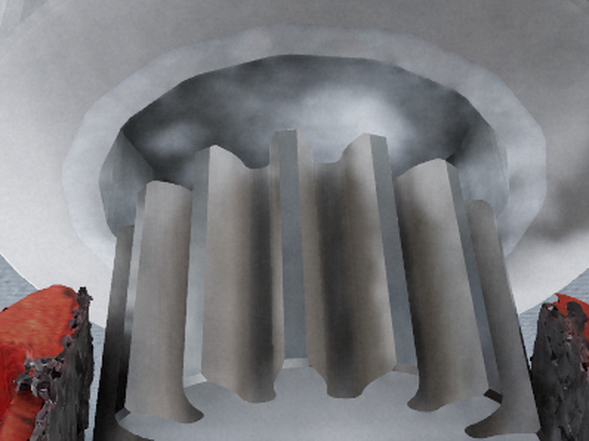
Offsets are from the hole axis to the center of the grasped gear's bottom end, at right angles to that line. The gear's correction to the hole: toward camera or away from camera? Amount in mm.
Toward camera, 7.5 mm.
